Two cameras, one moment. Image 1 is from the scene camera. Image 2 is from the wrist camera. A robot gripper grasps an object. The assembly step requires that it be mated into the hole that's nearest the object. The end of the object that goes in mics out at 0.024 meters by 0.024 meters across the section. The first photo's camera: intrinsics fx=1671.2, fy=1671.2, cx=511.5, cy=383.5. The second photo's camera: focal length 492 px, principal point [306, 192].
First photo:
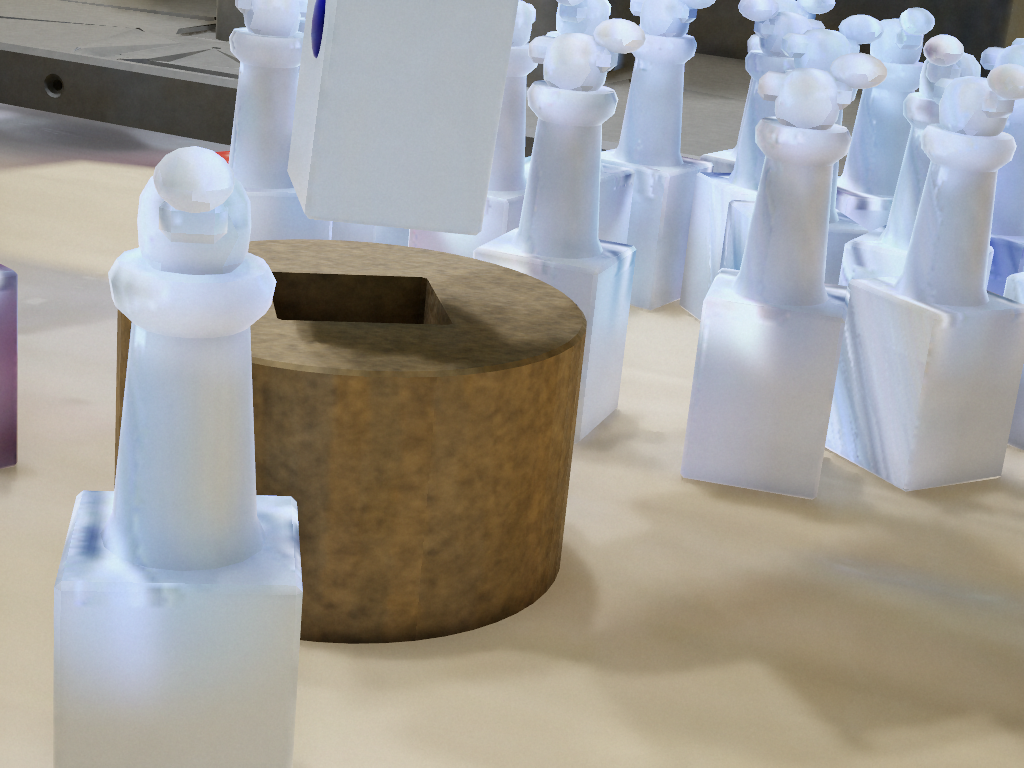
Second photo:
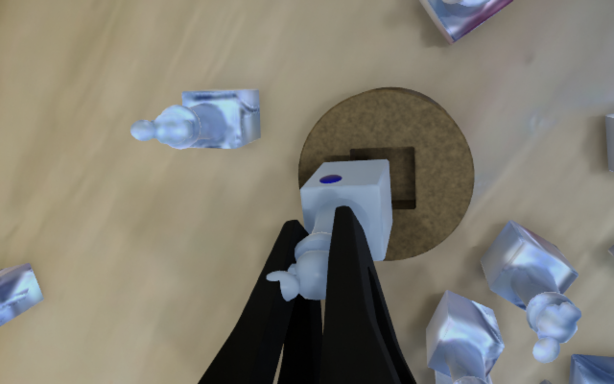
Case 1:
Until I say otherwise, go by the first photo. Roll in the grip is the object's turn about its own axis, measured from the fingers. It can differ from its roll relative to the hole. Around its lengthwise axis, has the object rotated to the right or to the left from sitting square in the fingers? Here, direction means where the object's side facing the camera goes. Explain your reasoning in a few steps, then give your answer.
Across its leading end, its midline runs from [294, 196] to [464, 213]
Square in the fingers, that would run from [297, 199] to [461, 210]
So it's rolled about 8° to the left
So: Left
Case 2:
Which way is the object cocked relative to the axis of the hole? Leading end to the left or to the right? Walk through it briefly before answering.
Leading end at [380, 205]
20 mm back along its center line: [400, 62]
If it were straight, that would be at [390, 60]
The difference has a component of 10.1 px to the right
At about 7.42 px/mm, that's 10.1 / 7.42 = 1.4 mm
Its rear end leans asin(1.4 / 20) = 4° that way, so its leading end points to the left
So: Left
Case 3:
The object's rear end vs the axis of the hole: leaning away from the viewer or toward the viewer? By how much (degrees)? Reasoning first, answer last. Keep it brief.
If it were straight, the object would be seen about 77° from end-on
It's seen about 76° from end-on
Its rear end leans 77 - 76 = 1° toward the viewer, so its leading end points away from the viewer
So: Toward, 1°
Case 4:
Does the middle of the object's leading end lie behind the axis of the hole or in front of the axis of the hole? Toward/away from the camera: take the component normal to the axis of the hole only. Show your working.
The first photo: leading end at [380, 205], hole at [356, 297]
The second photo: leading end at [357, 192], hole at [382, 179]
Let g be the gap along the axis, d the offset away from the first photo's camera, and s the offset to the right in the first photo
s ≈ 2.6 mm
In the first photo it looks 13.0 mm out along the axis: 0.96 g + 0.28 d = 13.0
In the second photo it looks -7.1 mm across the axis (right is positive): 0.98 d + 0.21 s = -7.1
Solving: g = 15.8 mm, d = -7.8 mm
So: In front
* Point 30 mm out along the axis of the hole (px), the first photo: [369, 92]
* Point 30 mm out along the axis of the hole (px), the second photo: [376, 197]
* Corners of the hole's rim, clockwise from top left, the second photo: [349, 148], [414, 146], [416, 209], [352, 210]
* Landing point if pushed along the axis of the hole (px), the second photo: [362, 183]
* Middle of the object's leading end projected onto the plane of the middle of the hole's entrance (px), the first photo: [373, 313]
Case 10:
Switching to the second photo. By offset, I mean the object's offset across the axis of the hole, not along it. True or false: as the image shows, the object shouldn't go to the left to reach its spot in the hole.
True
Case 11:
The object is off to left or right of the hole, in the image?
Left
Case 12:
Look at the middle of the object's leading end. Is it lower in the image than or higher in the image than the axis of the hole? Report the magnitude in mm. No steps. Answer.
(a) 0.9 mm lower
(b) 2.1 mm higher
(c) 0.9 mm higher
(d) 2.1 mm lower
d
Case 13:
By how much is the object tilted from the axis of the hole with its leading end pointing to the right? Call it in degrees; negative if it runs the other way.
1
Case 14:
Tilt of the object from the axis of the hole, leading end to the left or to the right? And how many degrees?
Right, 1°
